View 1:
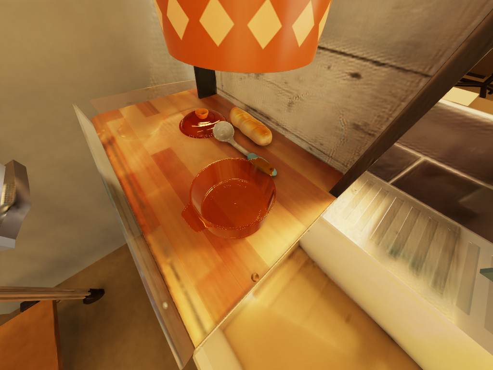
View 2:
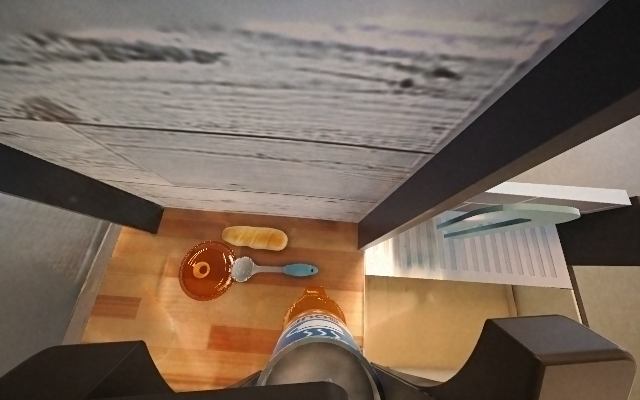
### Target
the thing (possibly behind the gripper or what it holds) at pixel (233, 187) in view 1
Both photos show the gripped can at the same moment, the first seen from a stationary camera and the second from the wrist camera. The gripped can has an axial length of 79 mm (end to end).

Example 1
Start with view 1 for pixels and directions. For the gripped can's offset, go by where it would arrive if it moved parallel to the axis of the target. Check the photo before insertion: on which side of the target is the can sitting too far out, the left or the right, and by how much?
The right, 7.6 mm
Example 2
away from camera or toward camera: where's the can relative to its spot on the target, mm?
away from camera, 7.3 mm
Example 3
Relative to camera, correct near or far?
Near
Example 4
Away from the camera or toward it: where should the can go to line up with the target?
Toward it
